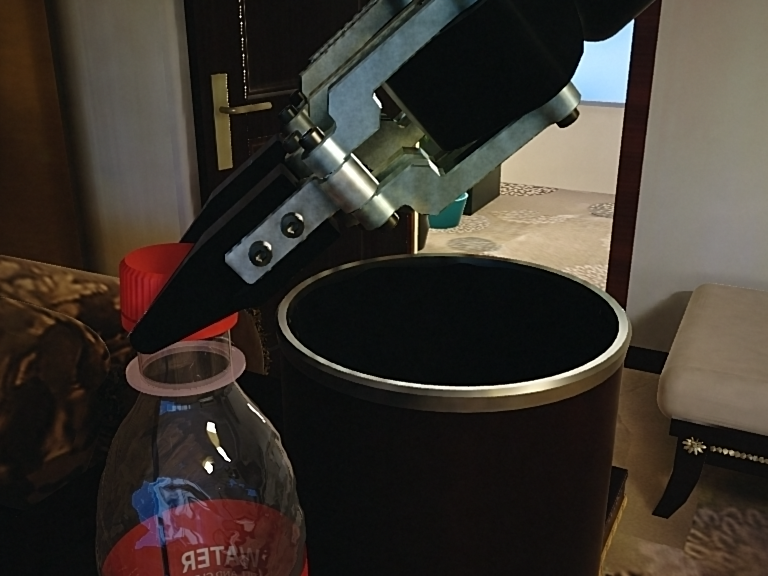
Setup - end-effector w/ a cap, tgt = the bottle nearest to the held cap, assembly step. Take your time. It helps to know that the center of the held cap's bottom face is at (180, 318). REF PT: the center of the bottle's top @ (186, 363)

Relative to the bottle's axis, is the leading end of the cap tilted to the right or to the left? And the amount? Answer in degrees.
left, 3°

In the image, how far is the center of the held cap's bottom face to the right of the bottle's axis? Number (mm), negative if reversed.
-0.3

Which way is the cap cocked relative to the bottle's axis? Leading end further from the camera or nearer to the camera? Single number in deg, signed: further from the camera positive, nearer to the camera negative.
-1
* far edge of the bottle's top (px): (183, 339)
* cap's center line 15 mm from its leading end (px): (178, 266)
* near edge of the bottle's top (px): (189, 390)
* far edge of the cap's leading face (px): (178, 299)
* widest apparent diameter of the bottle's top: 120 px
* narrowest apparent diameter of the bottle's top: 50 px
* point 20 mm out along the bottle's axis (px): (179, 296)
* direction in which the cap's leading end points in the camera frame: [-0.05, 0.94, 0.34]
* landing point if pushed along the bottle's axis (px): (185, 362)
